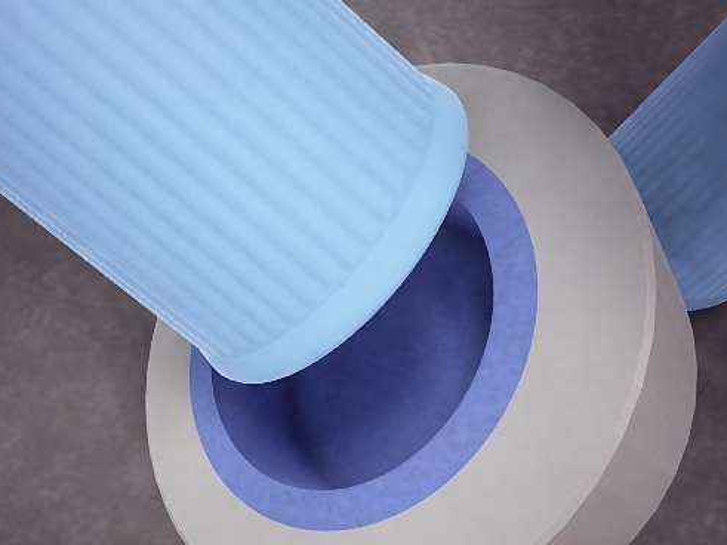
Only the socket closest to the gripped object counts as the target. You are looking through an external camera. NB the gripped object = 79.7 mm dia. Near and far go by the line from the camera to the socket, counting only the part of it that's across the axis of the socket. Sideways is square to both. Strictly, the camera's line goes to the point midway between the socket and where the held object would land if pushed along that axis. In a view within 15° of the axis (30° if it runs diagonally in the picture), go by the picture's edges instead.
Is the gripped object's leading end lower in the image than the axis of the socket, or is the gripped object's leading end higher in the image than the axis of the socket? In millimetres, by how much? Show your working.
Leading end at (320, 231), socket at (329, 321)
Gap along the axis ≈ 14.4 mm
Pushed straight in, it lands at (354, 256)
Its miss has a component of 67.8 px toward the top of the picture
Scale that way ≈ 4.09 px/mm
Offset = 67.8 / 4.09 = 16.6 mm
=> 16.6 mm higher
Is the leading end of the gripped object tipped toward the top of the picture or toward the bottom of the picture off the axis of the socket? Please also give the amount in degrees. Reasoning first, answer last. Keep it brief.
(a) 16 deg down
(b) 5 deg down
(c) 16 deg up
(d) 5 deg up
Leading end at (320, 231)
50 mm back along its center line: (136, 77)
If it were straight, that would be at (148, 106)
The difference has a component of 25.0 px toward the top of the picture
At about 5.71 px/mm, that's 25.0 / 5.71 = 4.4 mm
Its rear end leans asin(4.4 / 50) = 5° that way, so its leading end points toward the bottom of the picture
=> b
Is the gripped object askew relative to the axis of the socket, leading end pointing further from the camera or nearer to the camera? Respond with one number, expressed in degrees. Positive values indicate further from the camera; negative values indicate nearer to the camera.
-18
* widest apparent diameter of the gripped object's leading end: 362 px
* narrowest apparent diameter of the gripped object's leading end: 160 px
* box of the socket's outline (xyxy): [211, 168, 493, 490]
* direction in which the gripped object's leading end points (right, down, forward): [0.71, 0.48, 0.51]
